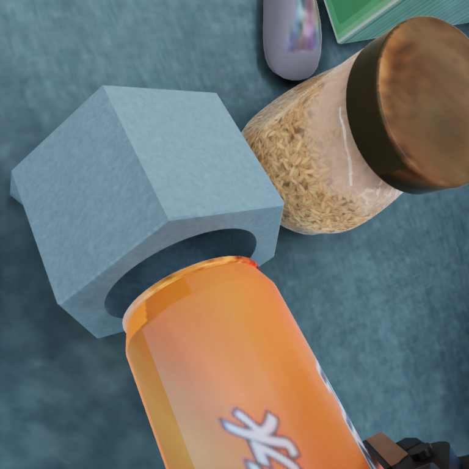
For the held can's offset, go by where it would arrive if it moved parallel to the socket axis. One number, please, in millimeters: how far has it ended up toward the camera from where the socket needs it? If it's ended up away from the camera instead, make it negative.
-5.1 mm

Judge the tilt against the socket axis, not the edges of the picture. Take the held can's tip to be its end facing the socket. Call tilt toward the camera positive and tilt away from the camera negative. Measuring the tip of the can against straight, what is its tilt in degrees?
-4°
